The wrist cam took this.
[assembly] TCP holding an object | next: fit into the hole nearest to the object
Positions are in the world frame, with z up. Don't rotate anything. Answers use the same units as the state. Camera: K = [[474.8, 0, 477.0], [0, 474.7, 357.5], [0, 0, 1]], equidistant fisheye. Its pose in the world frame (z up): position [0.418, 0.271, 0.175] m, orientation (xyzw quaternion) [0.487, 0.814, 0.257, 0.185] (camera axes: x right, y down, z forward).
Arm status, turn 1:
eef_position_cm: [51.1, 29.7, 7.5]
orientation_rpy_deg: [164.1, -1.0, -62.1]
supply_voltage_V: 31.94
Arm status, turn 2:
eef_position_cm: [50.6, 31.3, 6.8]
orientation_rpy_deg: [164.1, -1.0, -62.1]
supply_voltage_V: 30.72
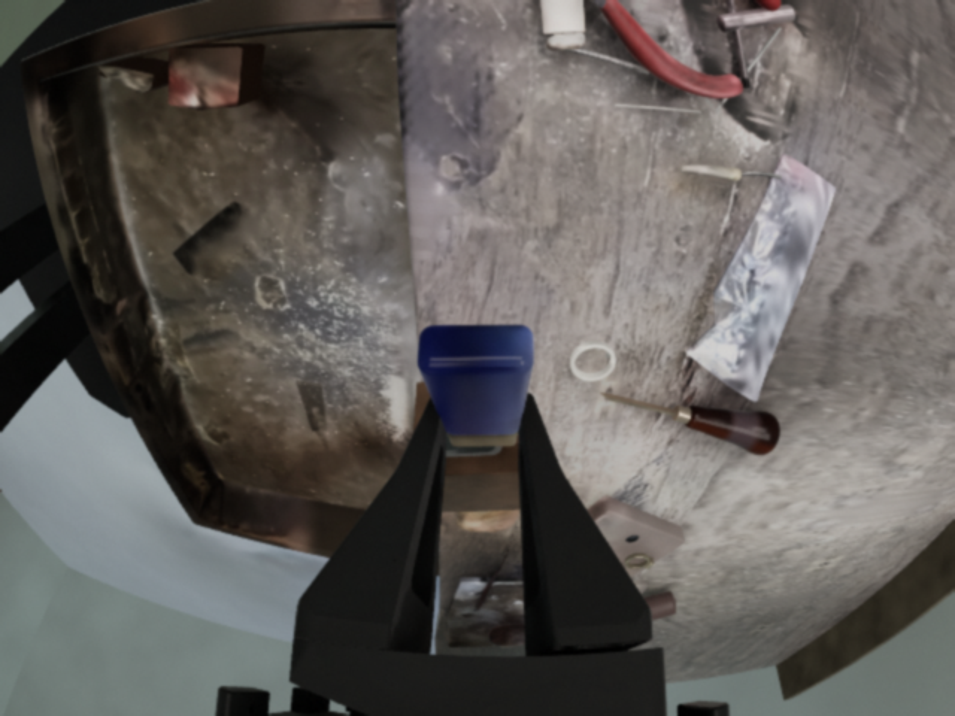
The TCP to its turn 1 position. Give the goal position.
[51.1, 29.7, 7.5]
